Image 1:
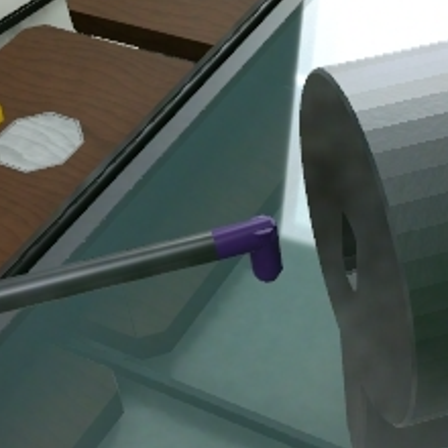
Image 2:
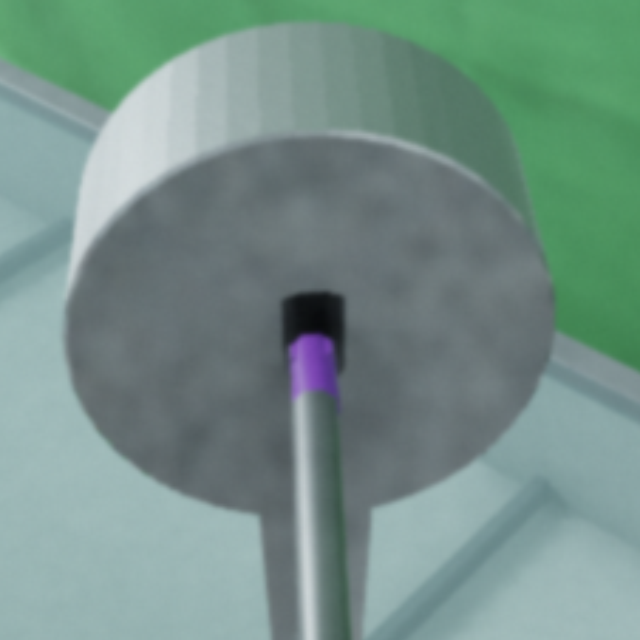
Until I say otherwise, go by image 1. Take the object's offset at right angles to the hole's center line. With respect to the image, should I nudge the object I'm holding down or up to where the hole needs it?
down
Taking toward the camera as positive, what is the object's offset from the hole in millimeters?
3.7 mm
